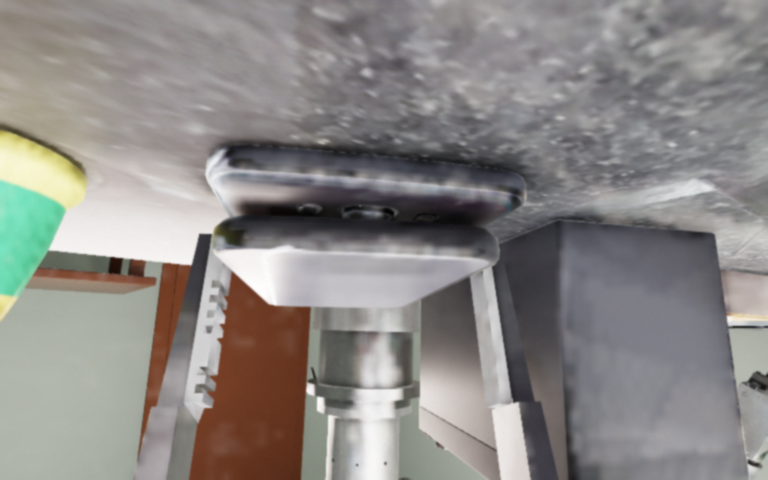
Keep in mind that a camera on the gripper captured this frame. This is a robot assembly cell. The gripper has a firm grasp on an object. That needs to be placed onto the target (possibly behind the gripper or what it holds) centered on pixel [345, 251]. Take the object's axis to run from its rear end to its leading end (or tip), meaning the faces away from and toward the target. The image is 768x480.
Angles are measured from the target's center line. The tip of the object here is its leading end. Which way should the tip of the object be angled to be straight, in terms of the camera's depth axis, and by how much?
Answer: Toward the camera, 2°

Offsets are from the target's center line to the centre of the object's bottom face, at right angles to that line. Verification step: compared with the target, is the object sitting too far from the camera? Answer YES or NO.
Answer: YES
